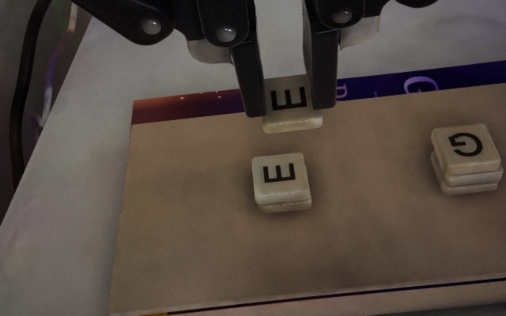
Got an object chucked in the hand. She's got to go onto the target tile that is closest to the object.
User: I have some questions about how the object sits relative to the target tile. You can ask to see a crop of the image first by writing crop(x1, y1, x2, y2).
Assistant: crop(220, 70, 380, 230)
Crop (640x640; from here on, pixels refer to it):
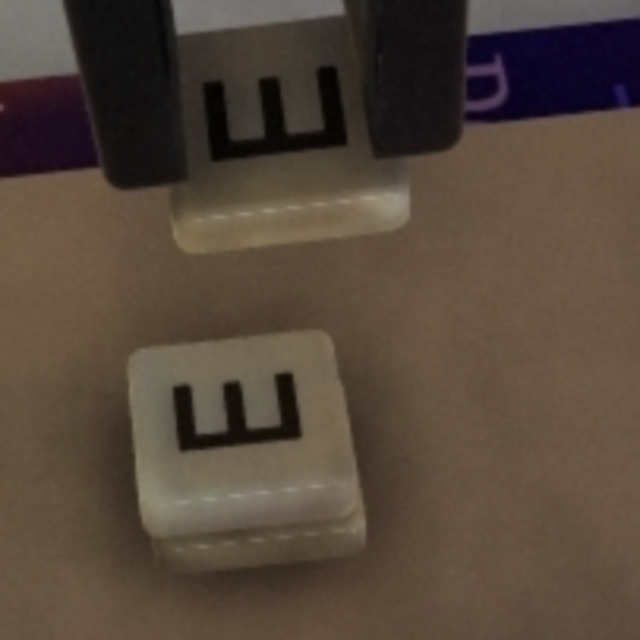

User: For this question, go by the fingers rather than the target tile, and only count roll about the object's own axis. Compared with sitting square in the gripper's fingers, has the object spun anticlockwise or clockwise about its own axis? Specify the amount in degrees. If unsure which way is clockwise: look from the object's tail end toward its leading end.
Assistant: 1° clockwise

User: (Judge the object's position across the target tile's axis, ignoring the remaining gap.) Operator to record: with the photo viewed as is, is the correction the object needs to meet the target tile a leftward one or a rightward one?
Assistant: Leftward

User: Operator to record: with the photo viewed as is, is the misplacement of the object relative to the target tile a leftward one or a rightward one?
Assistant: Rightward

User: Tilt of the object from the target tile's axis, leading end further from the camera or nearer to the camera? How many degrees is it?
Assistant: 13° further

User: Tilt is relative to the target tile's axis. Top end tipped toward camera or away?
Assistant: toward

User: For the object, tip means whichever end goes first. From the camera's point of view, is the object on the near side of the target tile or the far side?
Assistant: The far side.

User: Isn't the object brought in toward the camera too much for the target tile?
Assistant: No

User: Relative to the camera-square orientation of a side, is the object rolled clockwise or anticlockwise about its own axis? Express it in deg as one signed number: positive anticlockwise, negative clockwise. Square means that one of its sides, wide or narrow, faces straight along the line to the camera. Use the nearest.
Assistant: 2

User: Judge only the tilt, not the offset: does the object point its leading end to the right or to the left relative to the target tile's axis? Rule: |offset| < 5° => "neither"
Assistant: neither

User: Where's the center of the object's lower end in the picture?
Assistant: (281, 147)

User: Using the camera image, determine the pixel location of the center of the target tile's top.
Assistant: (237, 411)

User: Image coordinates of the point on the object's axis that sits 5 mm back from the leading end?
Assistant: (279, 112)

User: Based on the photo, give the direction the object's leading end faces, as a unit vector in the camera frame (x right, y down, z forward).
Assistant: [0.10, 0.50, 0.86]

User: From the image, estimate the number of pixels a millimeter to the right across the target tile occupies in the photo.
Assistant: 11.0

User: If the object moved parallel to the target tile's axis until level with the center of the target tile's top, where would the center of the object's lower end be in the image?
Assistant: (295, 366)
